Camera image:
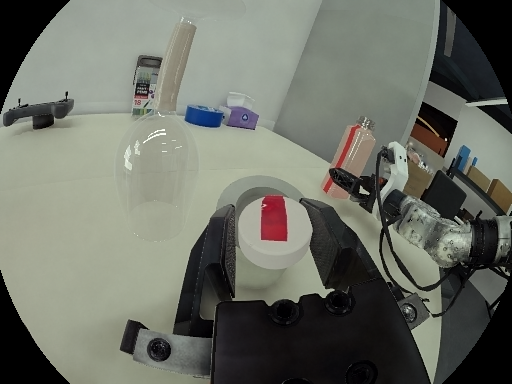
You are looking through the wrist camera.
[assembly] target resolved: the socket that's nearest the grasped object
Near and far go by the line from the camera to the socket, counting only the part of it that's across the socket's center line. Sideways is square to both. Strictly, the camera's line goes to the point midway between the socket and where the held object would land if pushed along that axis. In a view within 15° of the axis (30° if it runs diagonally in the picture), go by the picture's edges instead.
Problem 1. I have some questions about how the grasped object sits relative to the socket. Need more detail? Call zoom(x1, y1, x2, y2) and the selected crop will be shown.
zoom(140, 150, 350, 360)
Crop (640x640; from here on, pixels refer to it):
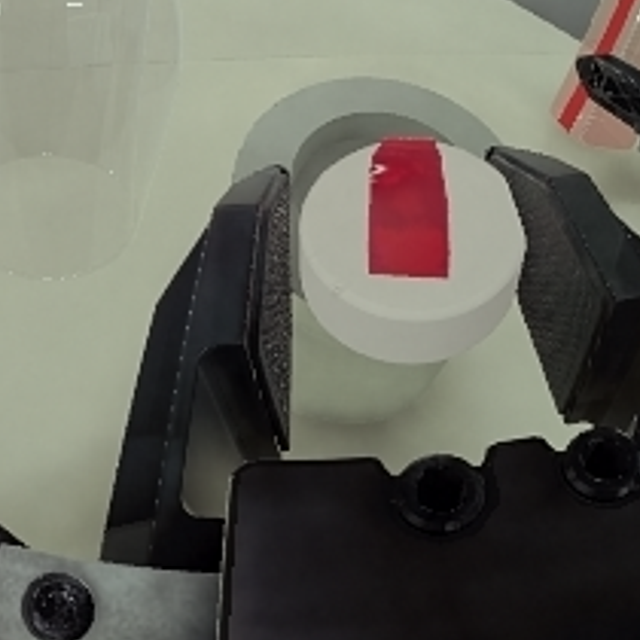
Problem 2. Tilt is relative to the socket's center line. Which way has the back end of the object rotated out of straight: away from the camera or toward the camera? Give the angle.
Away from the camera, 2.5°
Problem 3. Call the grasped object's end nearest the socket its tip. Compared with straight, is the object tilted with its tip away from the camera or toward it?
It's tilted with its tip toward the camera.
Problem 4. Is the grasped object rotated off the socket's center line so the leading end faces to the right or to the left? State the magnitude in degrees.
10.9° right
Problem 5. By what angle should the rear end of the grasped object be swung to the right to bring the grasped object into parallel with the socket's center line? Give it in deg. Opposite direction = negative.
10.9
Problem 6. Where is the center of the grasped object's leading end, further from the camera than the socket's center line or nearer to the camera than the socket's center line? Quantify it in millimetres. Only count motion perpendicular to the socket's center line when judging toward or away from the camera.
21 mm nearer
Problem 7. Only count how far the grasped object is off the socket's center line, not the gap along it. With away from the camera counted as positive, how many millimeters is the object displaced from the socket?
-21 mm
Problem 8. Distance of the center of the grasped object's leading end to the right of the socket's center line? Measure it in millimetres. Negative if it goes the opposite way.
10
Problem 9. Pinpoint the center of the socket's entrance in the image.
[386, 181]
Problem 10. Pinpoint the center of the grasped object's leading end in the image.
[410, 264]
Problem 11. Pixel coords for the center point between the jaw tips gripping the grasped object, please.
[401, 163]
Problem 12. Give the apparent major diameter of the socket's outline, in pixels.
189
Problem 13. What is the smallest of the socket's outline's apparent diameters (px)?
151
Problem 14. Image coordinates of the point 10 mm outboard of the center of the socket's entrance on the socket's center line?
[395, 152]
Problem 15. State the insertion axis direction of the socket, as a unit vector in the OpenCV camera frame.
[-0.14, 0.65, 0.74]
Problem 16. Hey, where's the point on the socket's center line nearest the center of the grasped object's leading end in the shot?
[392, 163]
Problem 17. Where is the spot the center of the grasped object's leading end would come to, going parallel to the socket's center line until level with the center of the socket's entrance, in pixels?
[403, 279]
